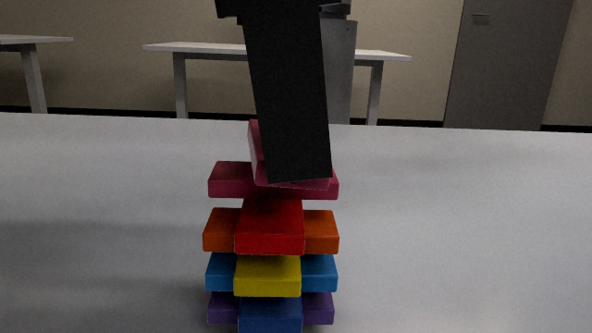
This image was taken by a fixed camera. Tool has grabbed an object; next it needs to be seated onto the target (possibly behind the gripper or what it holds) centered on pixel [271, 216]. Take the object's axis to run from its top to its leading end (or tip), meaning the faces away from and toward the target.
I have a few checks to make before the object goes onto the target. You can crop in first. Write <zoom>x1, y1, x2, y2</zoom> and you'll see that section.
<zoom>190, 100, 370, 280</zoom>
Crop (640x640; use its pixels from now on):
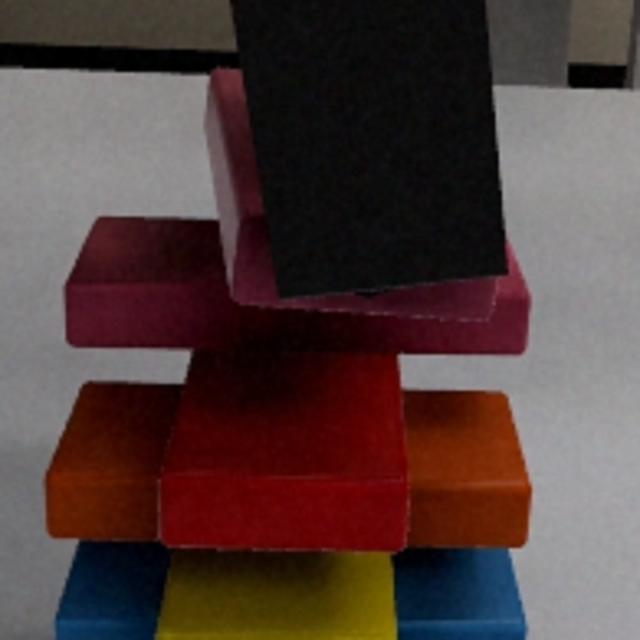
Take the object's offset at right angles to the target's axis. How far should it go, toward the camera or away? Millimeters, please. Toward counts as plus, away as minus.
+8.2 mm
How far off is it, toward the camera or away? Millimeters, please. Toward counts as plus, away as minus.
-8.2 mm
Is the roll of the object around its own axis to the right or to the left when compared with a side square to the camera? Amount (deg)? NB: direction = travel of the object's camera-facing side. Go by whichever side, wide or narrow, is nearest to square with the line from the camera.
10° right
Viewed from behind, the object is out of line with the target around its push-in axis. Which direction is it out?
Counterclockwise
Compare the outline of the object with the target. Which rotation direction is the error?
Counterclockwise
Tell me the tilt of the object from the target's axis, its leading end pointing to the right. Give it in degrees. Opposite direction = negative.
-6
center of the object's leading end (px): (325, 213)
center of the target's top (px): (290, 412)
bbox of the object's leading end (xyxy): [202, 130, 493, 326]
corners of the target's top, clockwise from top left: (187, 352), (402, 358), (413, 484), (153, 477)
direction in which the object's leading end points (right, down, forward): [-0.15, 0.93, 0.34]
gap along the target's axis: 1.51 cm
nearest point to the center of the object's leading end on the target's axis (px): (293, 245)
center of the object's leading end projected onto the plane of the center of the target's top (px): (321, 371)
